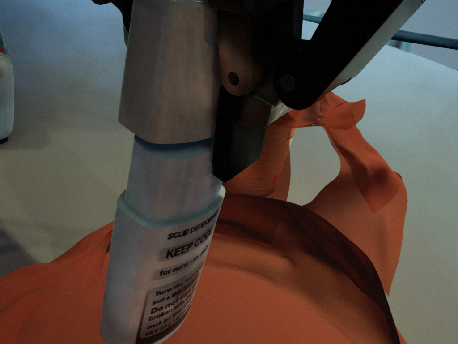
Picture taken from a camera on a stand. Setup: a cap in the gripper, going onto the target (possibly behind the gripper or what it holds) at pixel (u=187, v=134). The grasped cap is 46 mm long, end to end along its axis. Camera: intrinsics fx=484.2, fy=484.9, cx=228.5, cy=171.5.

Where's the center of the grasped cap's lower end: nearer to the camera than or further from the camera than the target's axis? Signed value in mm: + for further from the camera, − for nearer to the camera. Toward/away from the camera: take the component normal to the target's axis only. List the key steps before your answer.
Leading end at (180, 117), target at (187, 134)
Gap along the axis ≈ 5.6 mm
Pushed straight on, it lands at (177, 131)
Its miss has a component of 1.1 px further from the camera
Scale that way ≈ 1.32 px/mm
Offset = 1.1 / 1.32 = 0.8 mm
Answer: 0.8

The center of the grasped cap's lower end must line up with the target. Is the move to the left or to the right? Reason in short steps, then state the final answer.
Leading end at (180, 117), target at (187, 134)
Gap along the axis ≈ 5.6 mm
Pushed straight on, it lands at (177, 131)
Its miss has a component of 9.9 px to the left
Scale that way ≈ 2.82 px/mm
Offset = 9.9 / 2.82 = 3.5 mm
Answer: right

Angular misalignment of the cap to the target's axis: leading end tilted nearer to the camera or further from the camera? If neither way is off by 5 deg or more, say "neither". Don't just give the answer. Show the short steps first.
If it were straight, the cap would be seen about 64° from end-on
It's seen about 64° from end-on
Its top leans 64 - 64 = 0°
Answer: neither
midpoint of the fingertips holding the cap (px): (199, 143)
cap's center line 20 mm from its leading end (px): (191, 63)
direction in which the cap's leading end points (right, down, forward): [-0.23, 0.82, 0.52]
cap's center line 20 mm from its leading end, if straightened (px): (191, 63)
